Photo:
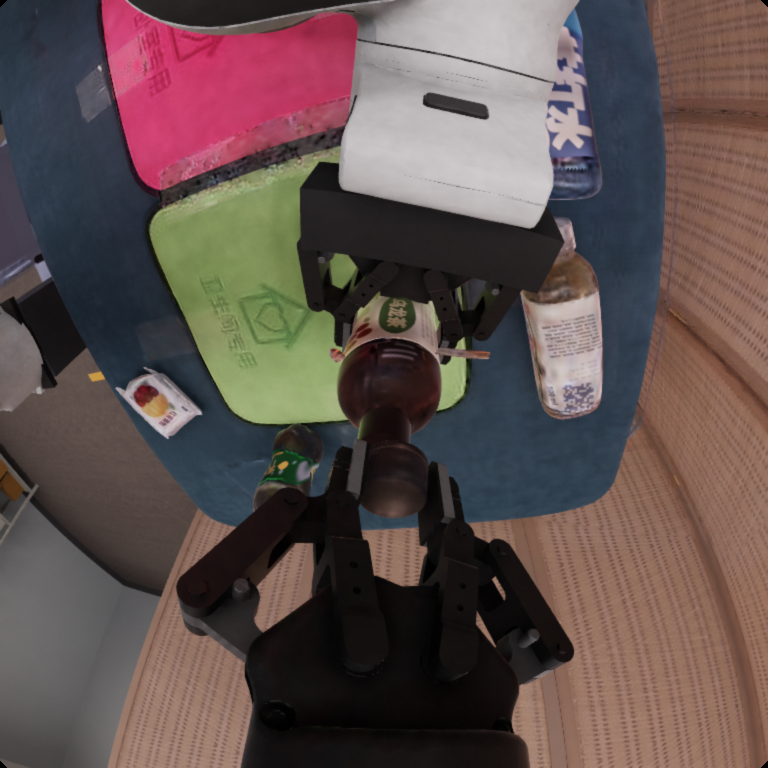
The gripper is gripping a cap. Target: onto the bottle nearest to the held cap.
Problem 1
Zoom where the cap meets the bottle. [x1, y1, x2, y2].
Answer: [300, 380, 460, 540]
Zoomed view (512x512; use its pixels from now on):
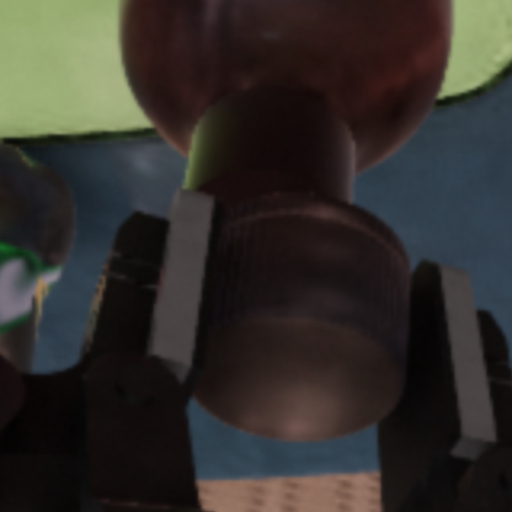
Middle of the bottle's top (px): [264, 233]
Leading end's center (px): [303, 265]
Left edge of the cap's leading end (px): [196, 253]
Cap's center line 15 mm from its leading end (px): [296, 342]
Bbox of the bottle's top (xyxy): [177, 171, 351, 288]
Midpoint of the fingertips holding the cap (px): [302, 300]
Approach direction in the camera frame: [0.08, -0.60, 0.80]
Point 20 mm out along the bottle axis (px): [253, 331]
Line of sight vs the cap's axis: 49 degrees
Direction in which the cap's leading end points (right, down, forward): [0.09, -0.60, 0.80]
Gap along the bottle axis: 8.2 mm
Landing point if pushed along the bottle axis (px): [306, 226]

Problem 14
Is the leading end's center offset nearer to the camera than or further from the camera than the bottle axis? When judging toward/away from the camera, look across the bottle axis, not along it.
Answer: Nearer

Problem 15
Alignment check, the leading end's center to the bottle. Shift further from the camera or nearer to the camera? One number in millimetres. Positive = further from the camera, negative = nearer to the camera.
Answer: 2.5

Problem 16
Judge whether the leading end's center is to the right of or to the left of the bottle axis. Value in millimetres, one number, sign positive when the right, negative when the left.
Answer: 6.6

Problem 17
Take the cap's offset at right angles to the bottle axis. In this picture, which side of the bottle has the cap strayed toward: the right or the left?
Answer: It has strayed toward the right.
